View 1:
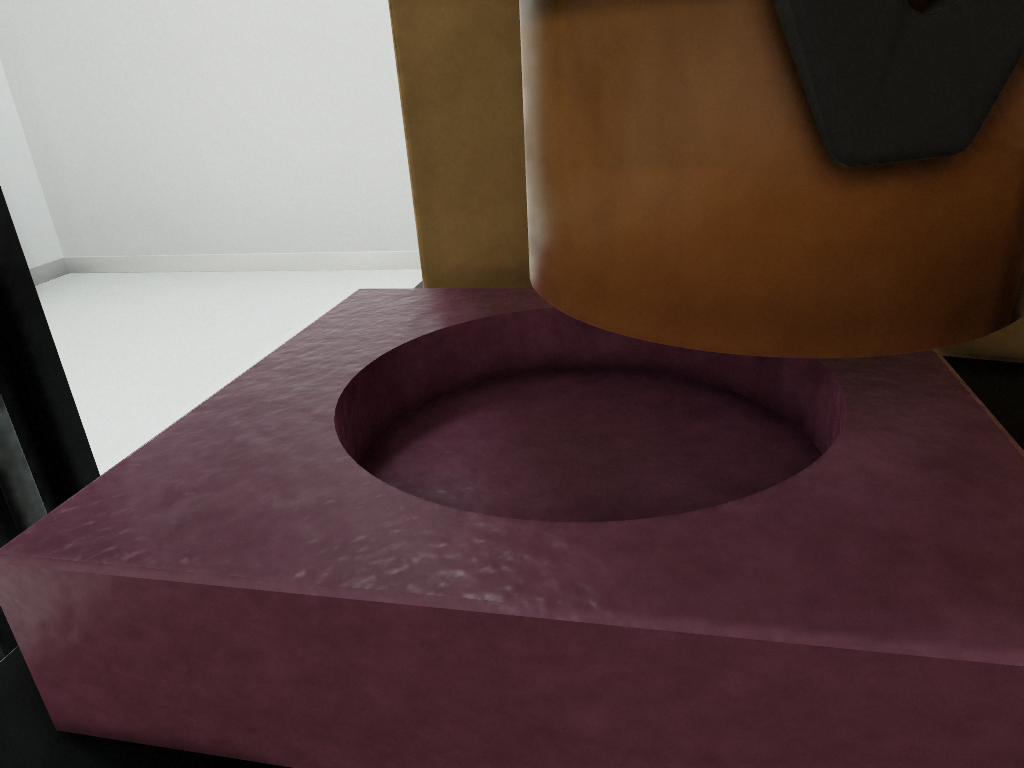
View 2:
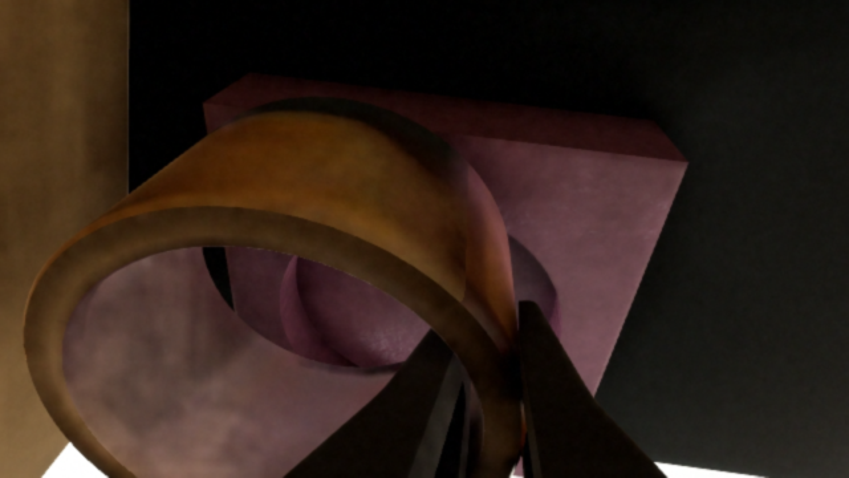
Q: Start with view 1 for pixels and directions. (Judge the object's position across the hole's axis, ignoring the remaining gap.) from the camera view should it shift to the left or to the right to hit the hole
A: to the left
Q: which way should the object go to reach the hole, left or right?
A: left
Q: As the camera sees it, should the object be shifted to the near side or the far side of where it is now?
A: the near side
